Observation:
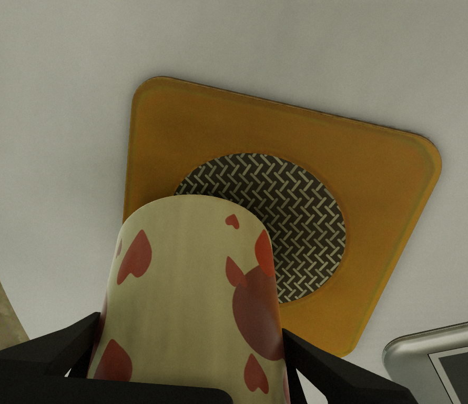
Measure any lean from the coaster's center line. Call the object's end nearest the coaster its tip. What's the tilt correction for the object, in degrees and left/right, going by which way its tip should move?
16° right
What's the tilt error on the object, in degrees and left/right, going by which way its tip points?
16° left
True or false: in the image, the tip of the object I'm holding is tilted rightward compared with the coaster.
False
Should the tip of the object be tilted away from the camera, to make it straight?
Yes
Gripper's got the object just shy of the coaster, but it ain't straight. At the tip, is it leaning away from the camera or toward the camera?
Toward
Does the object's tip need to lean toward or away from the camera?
It needs to lean away from the camera.
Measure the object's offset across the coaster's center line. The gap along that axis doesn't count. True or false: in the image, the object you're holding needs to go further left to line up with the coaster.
False
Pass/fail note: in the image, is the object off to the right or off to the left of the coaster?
Off to the left
